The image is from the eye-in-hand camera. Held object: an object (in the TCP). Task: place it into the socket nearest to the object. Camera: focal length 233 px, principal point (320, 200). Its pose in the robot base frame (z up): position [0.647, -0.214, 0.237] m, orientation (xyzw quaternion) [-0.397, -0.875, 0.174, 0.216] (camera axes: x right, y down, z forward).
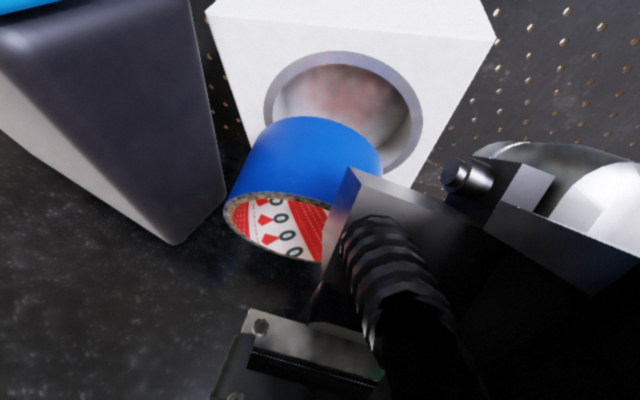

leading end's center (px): (316, 170)
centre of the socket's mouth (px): (338, 133)
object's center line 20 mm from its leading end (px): (310, 195)
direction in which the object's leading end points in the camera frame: [0.19, -0.83, 0.53]
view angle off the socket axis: 42°
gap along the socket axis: 17.3 mm
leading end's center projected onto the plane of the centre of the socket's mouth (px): (321, 150)
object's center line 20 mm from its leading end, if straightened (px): (310, 195)
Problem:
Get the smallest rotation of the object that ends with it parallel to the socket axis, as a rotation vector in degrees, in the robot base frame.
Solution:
[0, 0, 0]
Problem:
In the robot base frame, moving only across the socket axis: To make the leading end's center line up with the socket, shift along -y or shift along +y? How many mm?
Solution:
5.6 mm +y
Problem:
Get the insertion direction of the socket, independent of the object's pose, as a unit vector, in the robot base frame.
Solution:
[-0.90, -0.45, 0.00]
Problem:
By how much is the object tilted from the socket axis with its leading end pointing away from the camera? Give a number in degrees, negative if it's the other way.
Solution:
1
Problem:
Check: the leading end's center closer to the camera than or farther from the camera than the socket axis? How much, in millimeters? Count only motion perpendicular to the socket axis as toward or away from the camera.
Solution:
18.6 mm farther
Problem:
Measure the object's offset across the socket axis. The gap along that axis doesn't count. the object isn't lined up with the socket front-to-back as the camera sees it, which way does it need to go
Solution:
forward, toward the camera
